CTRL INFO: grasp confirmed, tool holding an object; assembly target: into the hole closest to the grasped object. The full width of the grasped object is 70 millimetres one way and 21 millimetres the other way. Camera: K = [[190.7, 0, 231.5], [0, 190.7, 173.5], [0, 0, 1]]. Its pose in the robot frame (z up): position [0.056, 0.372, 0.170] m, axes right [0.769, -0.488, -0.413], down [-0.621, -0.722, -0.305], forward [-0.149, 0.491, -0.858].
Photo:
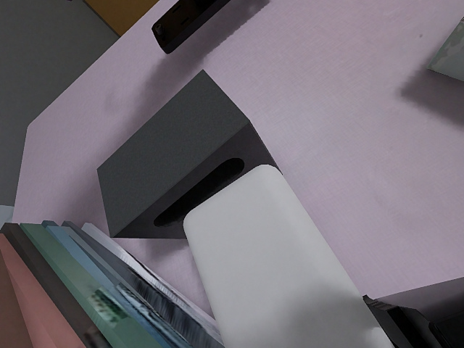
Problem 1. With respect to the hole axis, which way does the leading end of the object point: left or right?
Right
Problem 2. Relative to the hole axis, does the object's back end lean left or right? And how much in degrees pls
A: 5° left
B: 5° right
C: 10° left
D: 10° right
A
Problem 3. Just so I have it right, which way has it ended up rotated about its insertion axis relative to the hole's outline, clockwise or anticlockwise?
Anticlockwise
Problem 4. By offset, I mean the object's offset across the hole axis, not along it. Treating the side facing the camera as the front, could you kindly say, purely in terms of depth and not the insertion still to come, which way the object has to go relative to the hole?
Toward the back
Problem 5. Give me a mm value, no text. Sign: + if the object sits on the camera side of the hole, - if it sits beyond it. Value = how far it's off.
5.2
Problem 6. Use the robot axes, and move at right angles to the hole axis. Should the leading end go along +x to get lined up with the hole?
No
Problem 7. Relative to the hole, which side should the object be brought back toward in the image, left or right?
Left
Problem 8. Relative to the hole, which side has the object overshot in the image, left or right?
Right
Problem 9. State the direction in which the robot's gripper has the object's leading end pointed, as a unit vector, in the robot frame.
[0.11, 0.99, 0.07]
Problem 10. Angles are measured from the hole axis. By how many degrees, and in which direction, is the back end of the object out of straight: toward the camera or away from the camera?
6°, away from the camera
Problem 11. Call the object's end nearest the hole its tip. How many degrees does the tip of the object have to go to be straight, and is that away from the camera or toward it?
6°, away from the camera
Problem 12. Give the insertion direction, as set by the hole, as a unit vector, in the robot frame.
[0.00, 1.00, 0.00]
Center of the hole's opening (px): (199, 195)
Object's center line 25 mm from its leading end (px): (241, 226)
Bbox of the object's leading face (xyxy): [184, 161, 265, 213]
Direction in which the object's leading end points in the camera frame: [-0.43, -0.81, 0.41]
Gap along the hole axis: 8.4 mm
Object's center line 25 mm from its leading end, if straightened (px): (244, 223)
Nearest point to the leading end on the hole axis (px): (204, 205)
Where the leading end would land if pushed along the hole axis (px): (218, 180)
